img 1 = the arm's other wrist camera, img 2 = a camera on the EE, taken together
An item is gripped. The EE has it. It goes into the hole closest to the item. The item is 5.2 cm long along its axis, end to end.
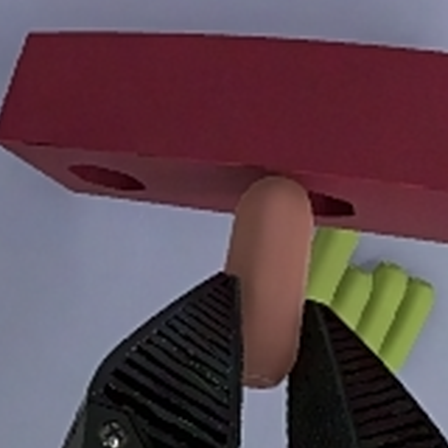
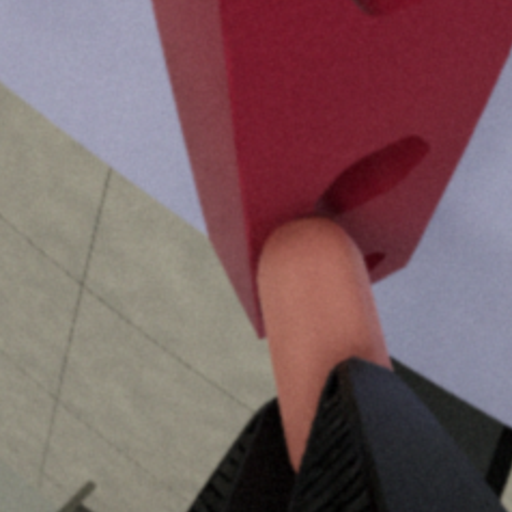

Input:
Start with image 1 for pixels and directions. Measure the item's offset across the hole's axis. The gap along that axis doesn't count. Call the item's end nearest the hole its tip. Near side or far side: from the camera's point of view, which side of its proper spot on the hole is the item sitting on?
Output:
Near side
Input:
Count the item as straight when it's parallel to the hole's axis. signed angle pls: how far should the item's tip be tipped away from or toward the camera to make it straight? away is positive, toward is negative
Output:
-17°
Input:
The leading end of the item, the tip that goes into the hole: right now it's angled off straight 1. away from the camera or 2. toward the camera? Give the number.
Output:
1
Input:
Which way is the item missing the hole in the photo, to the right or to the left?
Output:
It's missing it to the left.
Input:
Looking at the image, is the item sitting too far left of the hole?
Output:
Yes
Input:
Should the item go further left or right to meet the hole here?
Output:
right
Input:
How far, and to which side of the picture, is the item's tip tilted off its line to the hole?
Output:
2° to the left
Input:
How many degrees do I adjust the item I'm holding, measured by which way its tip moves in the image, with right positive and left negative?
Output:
2°
